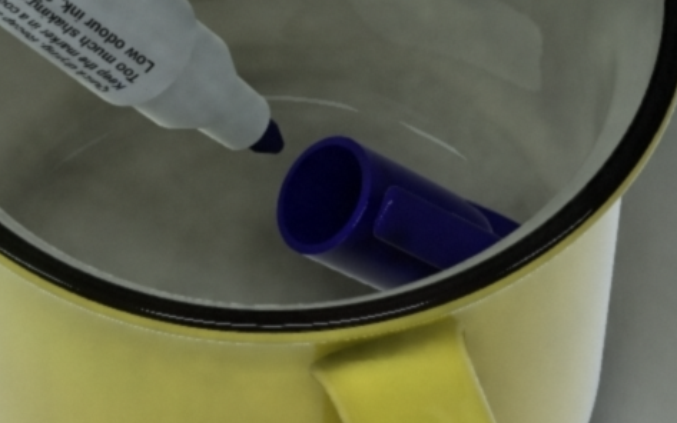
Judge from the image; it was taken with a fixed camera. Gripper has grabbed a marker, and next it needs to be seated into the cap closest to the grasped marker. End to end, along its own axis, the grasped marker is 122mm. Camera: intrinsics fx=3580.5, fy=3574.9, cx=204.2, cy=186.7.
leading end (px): [279, 148]
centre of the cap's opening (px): [322, 194]
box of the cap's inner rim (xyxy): [283, 144, 362, 245]
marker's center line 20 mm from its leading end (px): [184, 78]
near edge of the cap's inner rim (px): [354, 210]
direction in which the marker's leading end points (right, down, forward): [0.57, 0.40, 0.72]
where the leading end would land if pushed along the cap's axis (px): [364, 189]
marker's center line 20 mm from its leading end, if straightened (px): [165, 91]

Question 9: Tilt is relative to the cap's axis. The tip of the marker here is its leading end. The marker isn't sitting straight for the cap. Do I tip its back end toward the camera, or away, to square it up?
Away

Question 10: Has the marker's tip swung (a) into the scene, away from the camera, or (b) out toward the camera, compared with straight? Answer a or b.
a

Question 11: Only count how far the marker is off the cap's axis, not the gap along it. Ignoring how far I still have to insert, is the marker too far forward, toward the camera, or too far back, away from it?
It's too far forward.

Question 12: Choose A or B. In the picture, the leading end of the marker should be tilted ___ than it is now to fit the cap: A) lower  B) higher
B

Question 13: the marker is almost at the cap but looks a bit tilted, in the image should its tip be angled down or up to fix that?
its tip should be angled up.
